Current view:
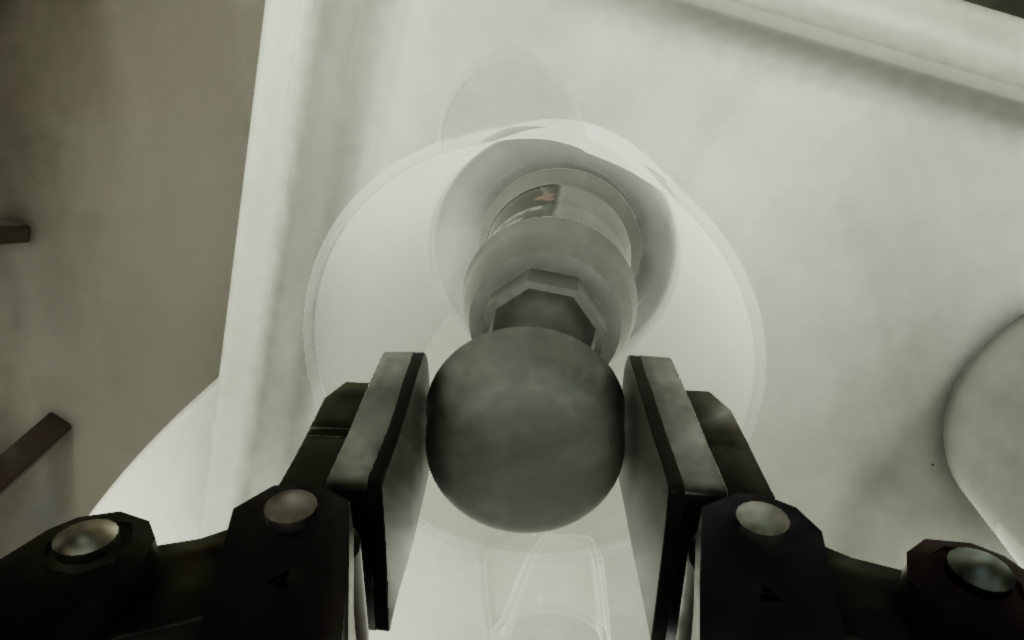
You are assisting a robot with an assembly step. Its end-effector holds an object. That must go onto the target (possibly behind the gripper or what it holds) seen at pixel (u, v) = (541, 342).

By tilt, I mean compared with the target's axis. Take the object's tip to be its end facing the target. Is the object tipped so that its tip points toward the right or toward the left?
Its tip points toward the left.

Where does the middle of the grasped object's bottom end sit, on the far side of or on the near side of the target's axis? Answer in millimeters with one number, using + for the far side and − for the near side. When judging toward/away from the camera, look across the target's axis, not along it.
0.1
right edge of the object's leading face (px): [623, 433]
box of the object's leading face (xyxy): [426, 327, 625, 499]
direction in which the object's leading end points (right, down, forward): [0.03, -0.40, 0.92]
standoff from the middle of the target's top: 30.5 mm
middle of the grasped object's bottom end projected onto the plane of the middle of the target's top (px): [540, 342]
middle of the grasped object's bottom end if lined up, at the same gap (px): [526, 417]
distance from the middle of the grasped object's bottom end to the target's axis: 0.1 mm
